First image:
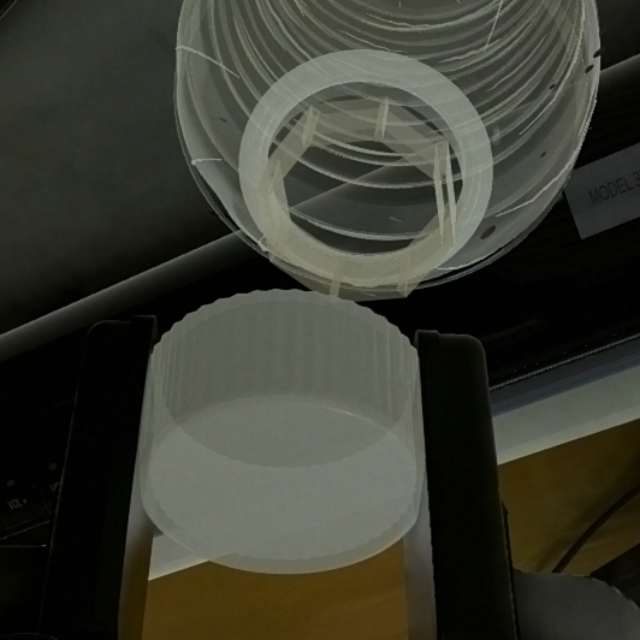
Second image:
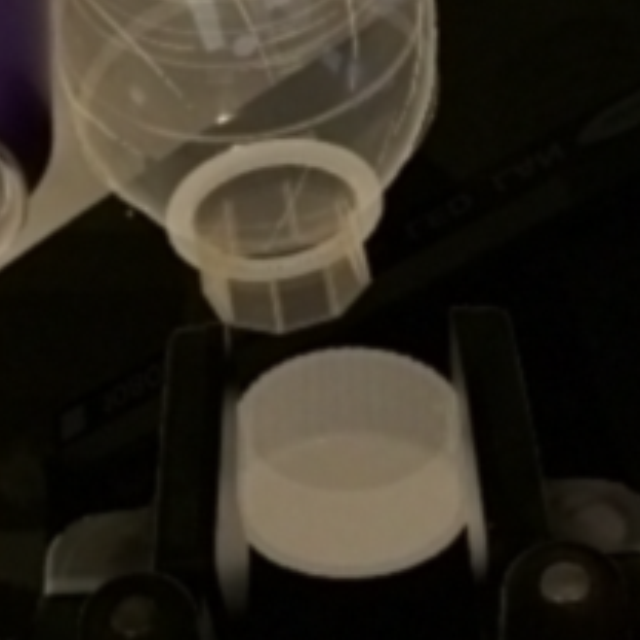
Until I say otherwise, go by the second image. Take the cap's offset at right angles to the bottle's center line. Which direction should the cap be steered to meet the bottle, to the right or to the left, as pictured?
It should be steered to the left.
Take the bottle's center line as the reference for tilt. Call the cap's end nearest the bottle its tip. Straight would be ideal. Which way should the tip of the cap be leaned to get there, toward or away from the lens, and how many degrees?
Toward the lens, 14°
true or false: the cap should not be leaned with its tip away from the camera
true
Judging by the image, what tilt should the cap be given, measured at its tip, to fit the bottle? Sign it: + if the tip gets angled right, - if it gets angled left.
-7°
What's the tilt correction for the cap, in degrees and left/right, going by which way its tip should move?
7° left
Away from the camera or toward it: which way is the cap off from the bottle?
toward
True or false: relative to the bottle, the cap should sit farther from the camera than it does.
True
